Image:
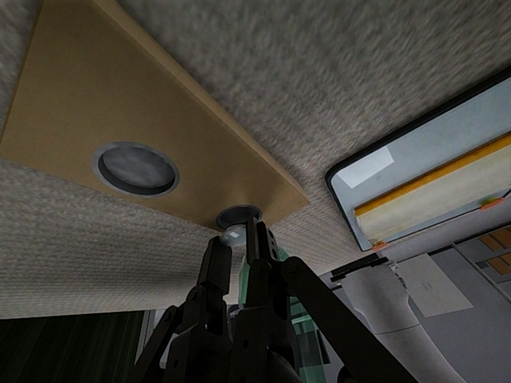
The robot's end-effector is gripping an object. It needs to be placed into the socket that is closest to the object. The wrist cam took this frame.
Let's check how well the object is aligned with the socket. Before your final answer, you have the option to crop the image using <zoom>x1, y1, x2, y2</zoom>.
<zoom>170, 170, 270, 270</zoom>
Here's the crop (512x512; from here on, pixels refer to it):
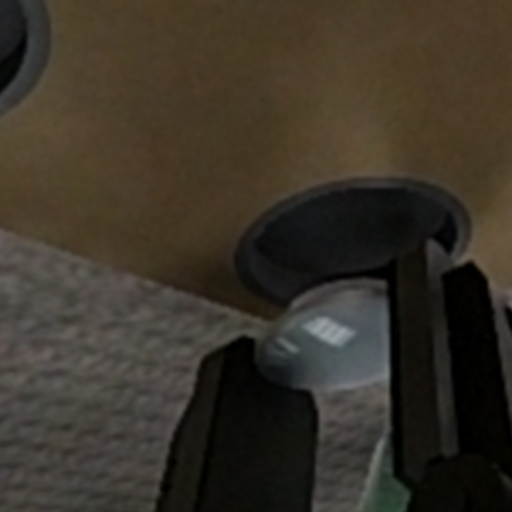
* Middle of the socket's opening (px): (356, 251)
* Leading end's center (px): (345, 310)
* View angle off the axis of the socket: 57°
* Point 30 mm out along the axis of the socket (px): (384, 429)
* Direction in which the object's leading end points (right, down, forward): [-0.22, -0.75, 0.63]
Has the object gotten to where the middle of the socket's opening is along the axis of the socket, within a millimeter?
No
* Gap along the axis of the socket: 0.009 m
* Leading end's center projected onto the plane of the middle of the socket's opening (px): (338, 261)
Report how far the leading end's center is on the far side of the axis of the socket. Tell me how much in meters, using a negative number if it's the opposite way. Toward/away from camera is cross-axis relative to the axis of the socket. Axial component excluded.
0.002
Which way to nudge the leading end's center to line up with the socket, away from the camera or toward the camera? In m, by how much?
Toward, 0.002 m
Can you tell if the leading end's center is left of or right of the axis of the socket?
Left
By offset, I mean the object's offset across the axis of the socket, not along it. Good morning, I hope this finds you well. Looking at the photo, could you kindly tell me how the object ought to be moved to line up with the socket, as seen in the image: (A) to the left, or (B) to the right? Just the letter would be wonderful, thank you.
B
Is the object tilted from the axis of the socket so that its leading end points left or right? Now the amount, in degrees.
Left, 1°
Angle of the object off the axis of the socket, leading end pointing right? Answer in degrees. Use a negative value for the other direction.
-1
